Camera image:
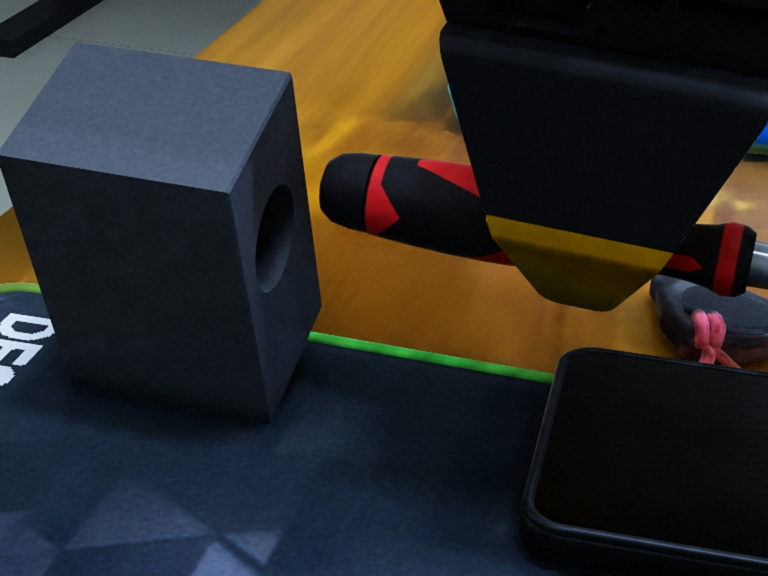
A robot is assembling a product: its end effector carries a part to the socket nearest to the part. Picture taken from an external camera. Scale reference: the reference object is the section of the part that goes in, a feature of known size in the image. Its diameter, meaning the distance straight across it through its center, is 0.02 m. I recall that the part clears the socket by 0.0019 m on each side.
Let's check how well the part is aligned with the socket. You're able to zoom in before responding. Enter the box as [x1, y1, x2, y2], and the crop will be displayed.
[80, 20, 470, 410]
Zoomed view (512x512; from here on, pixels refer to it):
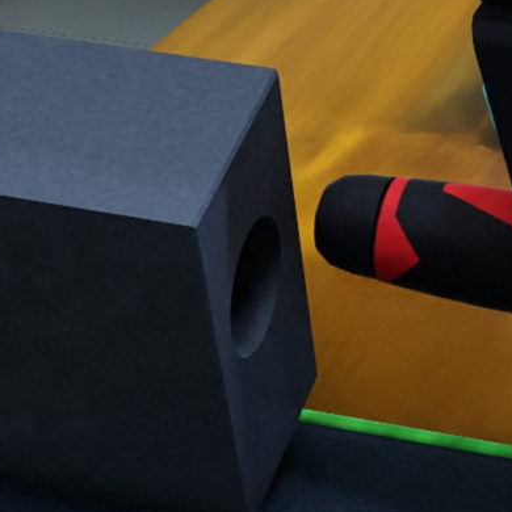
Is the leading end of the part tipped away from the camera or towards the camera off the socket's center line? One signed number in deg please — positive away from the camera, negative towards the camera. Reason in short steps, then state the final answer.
If it were straight, the part would be seen about 73° from end-on
It's seen about 73° from end-on
Its rear end leans 73 - 73 = 0°
Answer: 0
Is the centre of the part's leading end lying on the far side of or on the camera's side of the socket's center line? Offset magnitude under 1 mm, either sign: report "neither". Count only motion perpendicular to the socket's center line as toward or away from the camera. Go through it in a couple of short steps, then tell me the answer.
Leading end at [318, 216], socket at [256, 286]
Gap along the axis ≈ 5.2 mm
Pushed straight in, it lands at [289, 211]
Its miss has a component of 20.8 px away from the camera
Scale that way ≈ 1.83 px/mm
Offset = 20.8 / 1.83 = 11.4 mm
Answer: Far side
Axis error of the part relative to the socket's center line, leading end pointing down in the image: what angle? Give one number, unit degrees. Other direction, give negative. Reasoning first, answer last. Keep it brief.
Leading end at [318, 216]
20 mm back along its center line: [430, 237]
If it were straight, that would be at [431, 234]
The difference has a component of 3.0 px down in the image
At about 5.96 px/mm, that's 3.0 / 5.96 = 0.5 mm
Its rear end leans asin(0.5 / 20) = 1° that way, so its leading end points up in the image
Answer: -1
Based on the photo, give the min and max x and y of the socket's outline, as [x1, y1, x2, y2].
[230, 214, 280, 357]
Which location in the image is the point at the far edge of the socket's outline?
[278, 288]
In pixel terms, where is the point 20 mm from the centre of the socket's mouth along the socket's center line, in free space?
[371, 306]
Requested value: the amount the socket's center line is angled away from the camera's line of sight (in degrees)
72 degrees
